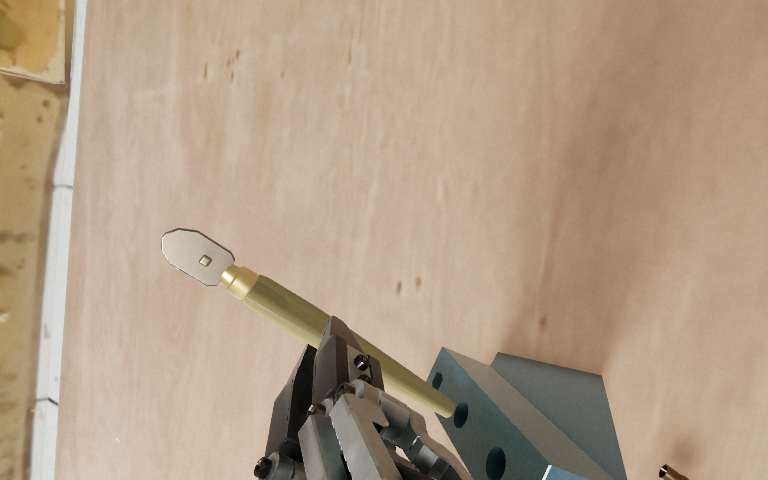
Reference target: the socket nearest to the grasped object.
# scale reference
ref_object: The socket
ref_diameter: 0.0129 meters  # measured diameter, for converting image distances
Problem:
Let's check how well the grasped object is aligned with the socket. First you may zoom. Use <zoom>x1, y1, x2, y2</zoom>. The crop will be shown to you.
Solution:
<zoom>350, 340, 480, 470</zoom>
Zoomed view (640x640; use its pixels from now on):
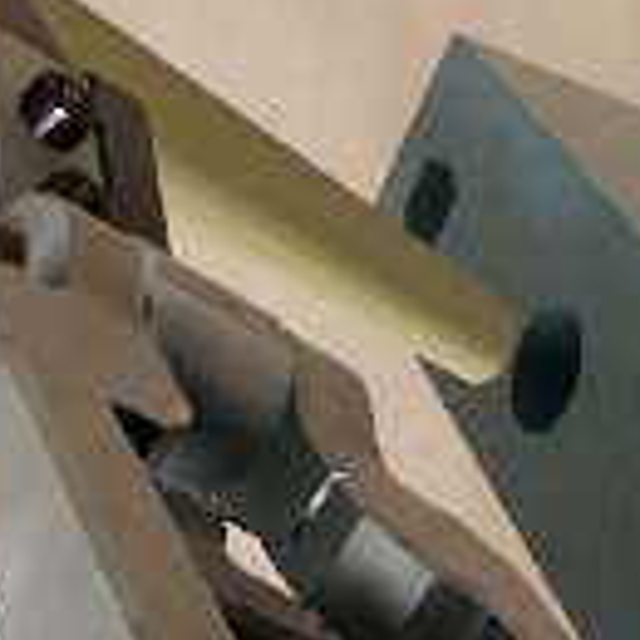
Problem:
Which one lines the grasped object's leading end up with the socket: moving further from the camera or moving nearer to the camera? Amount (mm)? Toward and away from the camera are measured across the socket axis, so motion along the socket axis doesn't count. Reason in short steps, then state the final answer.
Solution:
Leading end at (486, 340), socket at (545, 367)
Gap along the axis ≈ 6.1 mm
Pushed straight in, it lands at (537, 360)
Its miss has a component of 9.5 px further from the camera
Scale that way ≈ 5.13 px/mm
Offset = 9.5 / 5.13 = 1.9 mm
=> 1.9 mm nearer
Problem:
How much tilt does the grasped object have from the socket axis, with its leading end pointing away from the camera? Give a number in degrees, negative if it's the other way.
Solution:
11
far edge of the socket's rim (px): (515, 355)
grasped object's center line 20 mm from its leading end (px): (341, 251)
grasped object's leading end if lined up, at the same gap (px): (493, 347)
